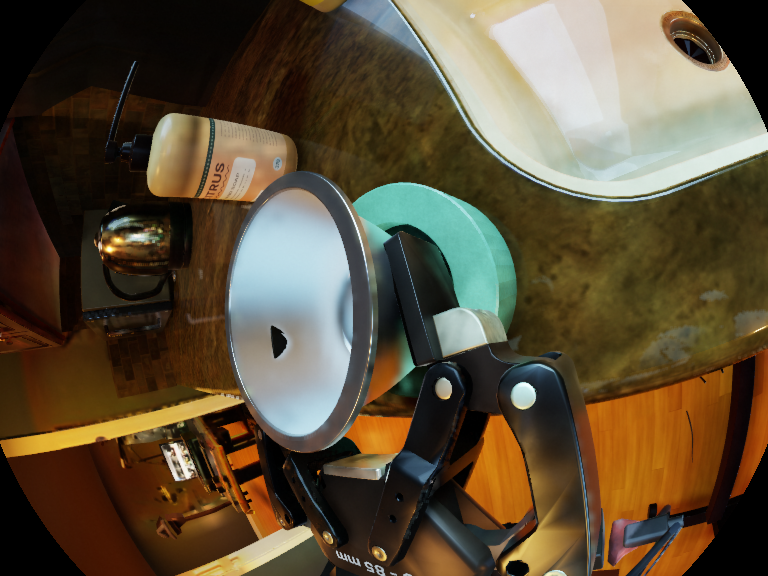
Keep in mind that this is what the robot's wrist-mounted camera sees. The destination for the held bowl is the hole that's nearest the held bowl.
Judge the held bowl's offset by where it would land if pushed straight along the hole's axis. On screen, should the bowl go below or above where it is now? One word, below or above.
above
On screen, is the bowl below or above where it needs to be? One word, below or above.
below
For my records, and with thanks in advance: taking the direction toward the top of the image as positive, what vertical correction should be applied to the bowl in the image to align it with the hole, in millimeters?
+7 mm
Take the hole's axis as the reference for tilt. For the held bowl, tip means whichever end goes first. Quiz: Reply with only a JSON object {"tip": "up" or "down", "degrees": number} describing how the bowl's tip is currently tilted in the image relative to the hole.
{"tip": "down", "degrees": 8}
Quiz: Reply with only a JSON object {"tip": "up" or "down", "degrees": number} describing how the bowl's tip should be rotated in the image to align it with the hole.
{"tip": "up", "degrees": 8}
